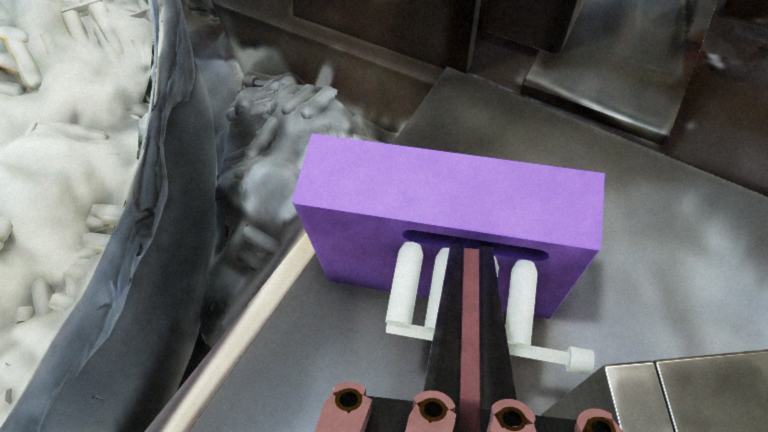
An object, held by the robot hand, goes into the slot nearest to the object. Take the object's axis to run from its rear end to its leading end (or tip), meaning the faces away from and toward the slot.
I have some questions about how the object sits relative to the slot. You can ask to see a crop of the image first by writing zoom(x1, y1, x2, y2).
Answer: zoom(350, 140, 590, 380)
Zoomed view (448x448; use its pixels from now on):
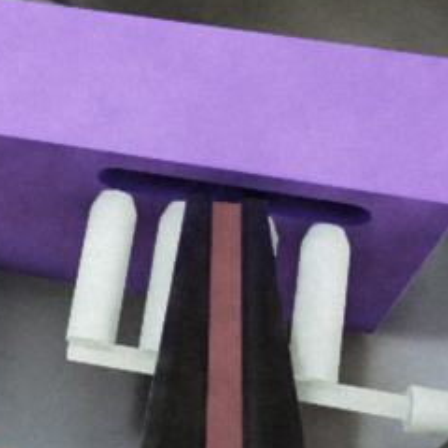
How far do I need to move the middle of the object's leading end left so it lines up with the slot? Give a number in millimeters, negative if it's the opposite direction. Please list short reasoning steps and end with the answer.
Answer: Leading end at (220,212), slot at (231,197)
Gap along the axis ≈ 0.6 mm
Pushed straight in, it lands at (221,209)
Its miss has a component of 8.5 px left
Scale that way ≈ 5.56 px/mm
Offset = 8.5 / 5.56 = 1.5 mm
Answer: -1.5
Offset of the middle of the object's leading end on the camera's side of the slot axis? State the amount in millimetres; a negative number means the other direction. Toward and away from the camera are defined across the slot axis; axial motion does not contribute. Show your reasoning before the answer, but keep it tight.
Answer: Leading end at (220,212), slot at (231,197)
Gap along the axis ≈ 0.6 mm
Pushed straight in, it lands at (221,209)
Its miss has a component of 14.0 px away from the camera
Scale that way ≈ 2.11 px/mm
Offset = 14.0 / 2.11 = 6.6 mm
Answer: -6.6
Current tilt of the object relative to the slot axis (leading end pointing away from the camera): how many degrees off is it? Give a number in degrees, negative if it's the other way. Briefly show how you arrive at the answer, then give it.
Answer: If it were straight, the object would be seen about 68° from end-on
It's seen about 71° from end-on
Its rear end leans 71 - 68 = 3° away from the camera, so its leading end points towards the camera
Answer: -3
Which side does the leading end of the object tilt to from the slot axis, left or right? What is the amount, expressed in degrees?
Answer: 0 degrees
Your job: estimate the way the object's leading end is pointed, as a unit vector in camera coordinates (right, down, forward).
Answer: [0.19, -0.91, 0.36]
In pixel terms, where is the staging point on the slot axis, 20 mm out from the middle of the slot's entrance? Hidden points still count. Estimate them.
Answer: (216,303)
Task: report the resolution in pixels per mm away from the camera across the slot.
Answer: 2.2
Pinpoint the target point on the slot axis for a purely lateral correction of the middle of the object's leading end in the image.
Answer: (231,200)
